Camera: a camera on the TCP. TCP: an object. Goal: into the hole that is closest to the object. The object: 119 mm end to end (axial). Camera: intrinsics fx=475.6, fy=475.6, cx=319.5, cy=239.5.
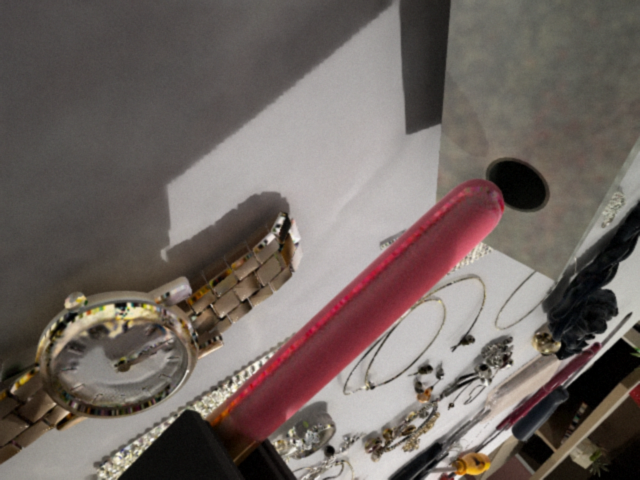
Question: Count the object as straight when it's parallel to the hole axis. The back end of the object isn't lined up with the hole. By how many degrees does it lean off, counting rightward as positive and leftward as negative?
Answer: -10°

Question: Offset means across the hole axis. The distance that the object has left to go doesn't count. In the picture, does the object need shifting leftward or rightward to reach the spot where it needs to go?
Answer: It needs shifting rightward.

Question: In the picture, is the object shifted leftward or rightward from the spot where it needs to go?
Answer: It's shifted leftward.

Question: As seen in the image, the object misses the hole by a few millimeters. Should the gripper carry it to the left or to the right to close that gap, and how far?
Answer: To the right, 3.1 mm

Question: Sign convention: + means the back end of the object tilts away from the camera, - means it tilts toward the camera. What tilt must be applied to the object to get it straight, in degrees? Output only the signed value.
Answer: -15

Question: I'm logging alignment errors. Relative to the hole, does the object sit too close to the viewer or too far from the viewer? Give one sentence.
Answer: It sits too close to the viewer.

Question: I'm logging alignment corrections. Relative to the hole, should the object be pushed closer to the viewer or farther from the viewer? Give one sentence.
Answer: It should be pushed farther from the viewer.

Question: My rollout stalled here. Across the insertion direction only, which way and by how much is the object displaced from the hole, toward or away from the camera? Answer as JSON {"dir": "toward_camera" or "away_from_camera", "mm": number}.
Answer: {"dir": "toward_camera", "mm": 0.8}
